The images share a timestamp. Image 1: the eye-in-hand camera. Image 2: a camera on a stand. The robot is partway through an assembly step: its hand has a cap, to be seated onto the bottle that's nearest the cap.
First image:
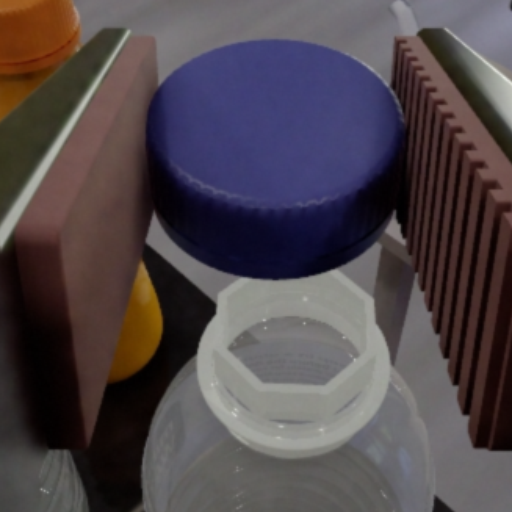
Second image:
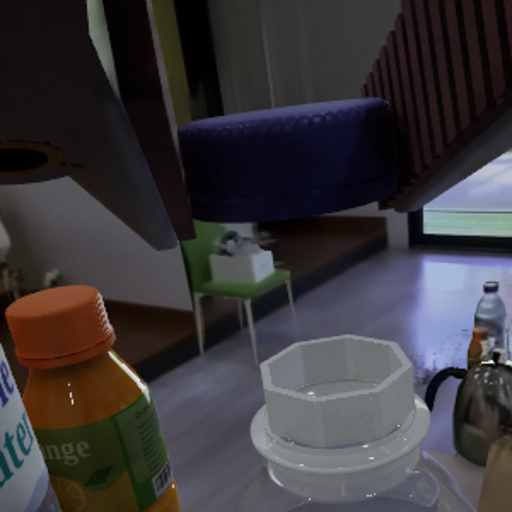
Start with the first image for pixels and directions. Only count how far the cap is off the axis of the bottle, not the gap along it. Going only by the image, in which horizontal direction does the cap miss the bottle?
Leftward
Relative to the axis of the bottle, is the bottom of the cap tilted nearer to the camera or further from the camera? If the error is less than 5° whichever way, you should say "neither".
neither
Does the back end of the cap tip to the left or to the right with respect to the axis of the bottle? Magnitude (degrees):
0°
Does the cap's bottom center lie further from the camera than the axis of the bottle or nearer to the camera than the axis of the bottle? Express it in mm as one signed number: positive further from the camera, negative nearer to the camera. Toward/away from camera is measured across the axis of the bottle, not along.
2.6
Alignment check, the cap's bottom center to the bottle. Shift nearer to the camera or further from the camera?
Nearer
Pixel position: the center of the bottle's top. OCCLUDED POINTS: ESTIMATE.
(295,322)
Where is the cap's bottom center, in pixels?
(273,184)
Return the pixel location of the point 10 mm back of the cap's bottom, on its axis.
(274,124)
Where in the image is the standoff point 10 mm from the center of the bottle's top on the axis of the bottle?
(297,282)
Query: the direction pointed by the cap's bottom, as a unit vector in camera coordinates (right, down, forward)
[0.00, 0.63, 0.78]
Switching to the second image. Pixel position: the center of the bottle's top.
(333,364)
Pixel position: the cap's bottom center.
(291,198)
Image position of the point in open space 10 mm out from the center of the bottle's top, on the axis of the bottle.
(328,307)
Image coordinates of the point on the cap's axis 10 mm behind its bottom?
(283,126)
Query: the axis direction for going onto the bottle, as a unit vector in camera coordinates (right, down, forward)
[0.12, 0.87, 0.47]
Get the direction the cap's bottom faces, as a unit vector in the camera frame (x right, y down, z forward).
[0.12, 0.88, 0.46]
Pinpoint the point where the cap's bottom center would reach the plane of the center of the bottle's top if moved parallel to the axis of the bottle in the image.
(310,361)
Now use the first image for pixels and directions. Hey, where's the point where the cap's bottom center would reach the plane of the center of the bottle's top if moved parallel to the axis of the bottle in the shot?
(272,307)
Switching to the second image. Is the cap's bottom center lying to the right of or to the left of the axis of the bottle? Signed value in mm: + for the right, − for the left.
-3.9
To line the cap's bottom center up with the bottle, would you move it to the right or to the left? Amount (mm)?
3.9 mm right
